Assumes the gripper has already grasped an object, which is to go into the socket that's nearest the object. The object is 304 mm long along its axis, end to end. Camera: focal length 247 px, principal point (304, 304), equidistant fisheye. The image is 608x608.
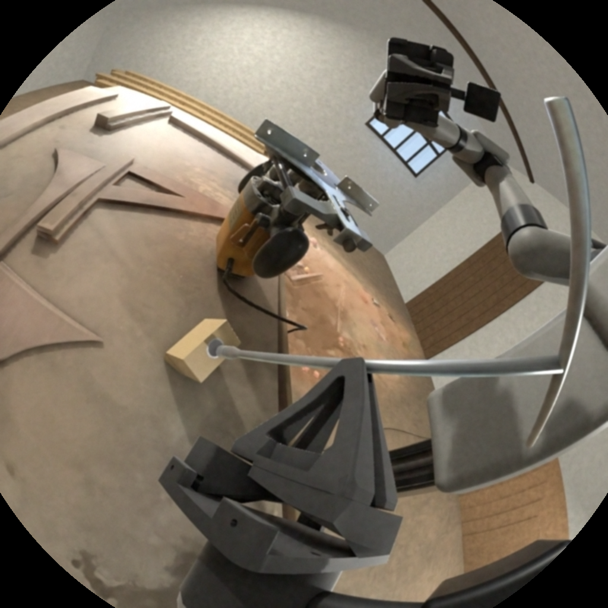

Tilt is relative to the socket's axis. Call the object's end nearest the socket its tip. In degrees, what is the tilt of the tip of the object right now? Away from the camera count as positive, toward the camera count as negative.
+9°
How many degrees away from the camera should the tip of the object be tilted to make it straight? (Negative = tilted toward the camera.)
-9°
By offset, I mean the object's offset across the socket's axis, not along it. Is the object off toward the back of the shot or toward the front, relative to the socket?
Toward the back
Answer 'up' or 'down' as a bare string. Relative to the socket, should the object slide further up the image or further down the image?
up
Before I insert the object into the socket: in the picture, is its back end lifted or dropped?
Lifted
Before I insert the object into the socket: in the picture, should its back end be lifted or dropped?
Dropped
